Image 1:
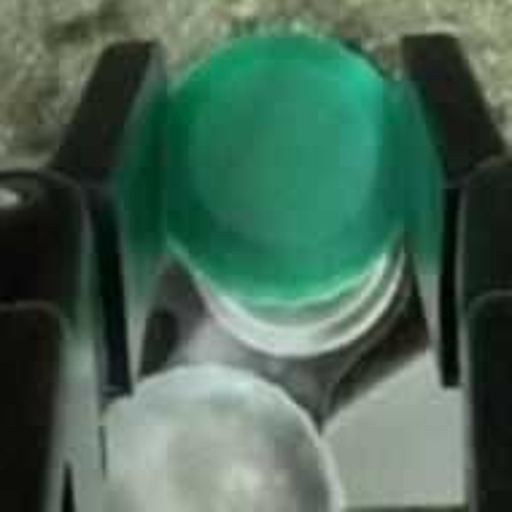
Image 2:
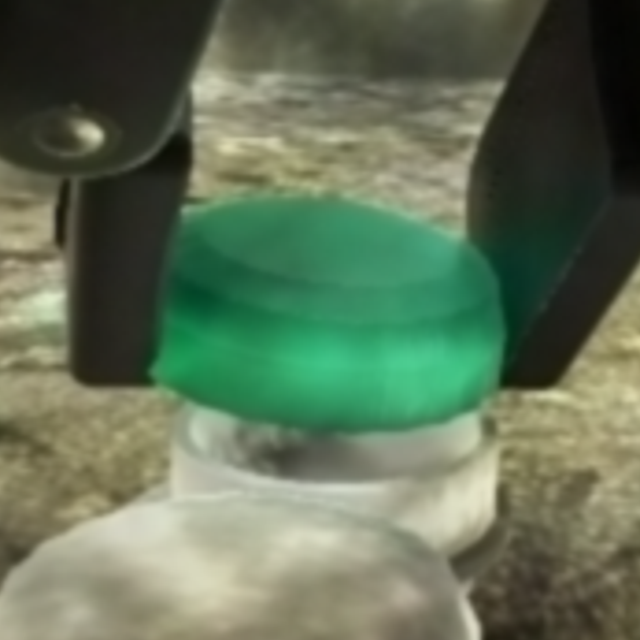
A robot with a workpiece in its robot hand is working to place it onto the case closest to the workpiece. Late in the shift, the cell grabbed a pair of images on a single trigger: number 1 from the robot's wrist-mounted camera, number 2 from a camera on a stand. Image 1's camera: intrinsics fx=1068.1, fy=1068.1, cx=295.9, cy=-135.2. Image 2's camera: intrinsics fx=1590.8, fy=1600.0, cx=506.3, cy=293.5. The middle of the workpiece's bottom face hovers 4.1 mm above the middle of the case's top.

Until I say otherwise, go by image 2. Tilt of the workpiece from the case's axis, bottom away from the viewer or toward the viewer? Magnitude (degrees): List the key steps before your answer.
If it were straight, the workpiece would be seen about 70° from end-on
It's seen about 67° from end-on
Its top leans 70 - 67 = 3° toward the viewer, so its bottom points away from the viewer
Answer: 3° away

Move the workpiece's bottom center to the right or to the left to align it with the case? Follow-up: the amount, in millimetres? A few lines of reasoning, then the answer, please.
Bottom at (316, 352), case at (336, 421)
Gap along the axis ≈ 4.1 mm
Pushed straight on, it lands at (315, 397)
Its miss has a component of 21.5 px to the left
Scale that way ≈ 11.89 px/mm
Offset = 21.5 / 11.89 = 1.8 mm
Answer: 1.8 mm right

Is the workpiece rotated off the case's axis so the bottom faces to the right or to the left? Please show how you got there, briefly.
Bottom at (316, 352)
10 mm back along its center line: (329, 241)
If it were straight, that would be at (317, 239)
The difference has a component of 12.6 px to the right
At about 12.06 px/mm, that's 12.6 / 12.06 = 1.0 mm
Its top leans asin(1.0 / 10) = 6° that way, so its bottom points to the left
Answer: Left

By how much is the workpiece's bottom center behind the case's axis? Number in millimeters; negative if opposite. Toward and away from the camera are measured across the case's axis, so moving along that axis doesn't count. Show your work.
Image 2: bottom at (316, 352), case at (336, 421)
Image 1: bottom at (281, 170), case at (293, 227)
Let g be the gap along the axis, d the offset away from image 2's camera, and s the offset to the right in image 2
s ≈ -1.8 mm
In image 2 it looks 5.9 mm out along the axis: 0.93 g + 0.38 d = 5.9
In image 1 it looks 6.7 mm out along the axis: 0.28 g + 0.88 d - 0.38 s = 6.7
Solving: g = 4.1 mm, d = 5.5 mm
Answer: 5.5

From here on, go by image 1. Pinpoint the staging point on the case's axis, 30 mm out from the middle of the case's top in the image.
(269, 140)

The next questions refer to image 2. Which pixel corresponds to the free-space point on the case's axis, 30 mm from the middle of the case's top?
(342, 59)

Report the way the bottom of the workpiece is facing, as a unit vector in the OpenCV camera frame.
[-0.15, 0.93, 0.34]

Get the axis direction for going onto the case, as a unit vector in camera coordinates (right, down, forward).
[-0.05, 0.95, 0.30]

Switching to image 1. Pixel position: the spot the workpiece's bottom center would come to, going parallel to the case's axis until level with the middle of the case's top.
(284, 181)

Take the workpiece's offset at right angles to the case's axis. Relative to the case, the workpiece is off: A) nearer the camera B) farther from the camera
B

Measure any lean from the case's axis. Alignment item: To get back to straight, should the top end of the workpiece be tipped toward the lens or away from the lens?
The top end should be tipped 5° away from the lens.

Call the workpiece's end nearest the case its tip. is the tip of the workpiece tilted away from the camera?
yes
